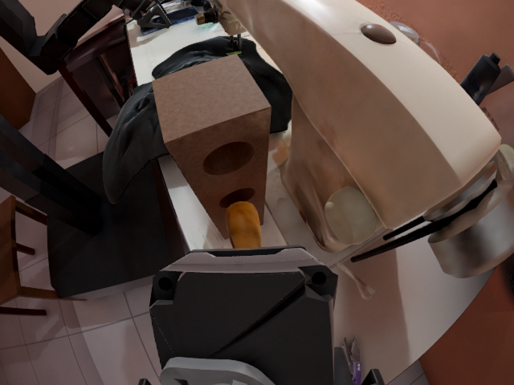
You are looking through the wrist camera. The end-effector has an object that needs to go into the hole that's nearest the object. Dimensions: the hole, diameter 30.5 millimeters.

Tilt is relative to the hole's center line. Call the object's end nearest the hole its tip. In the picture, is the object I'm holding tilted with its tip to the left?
No

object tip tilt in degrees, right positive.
11

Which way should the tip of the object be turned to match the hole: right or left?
Left
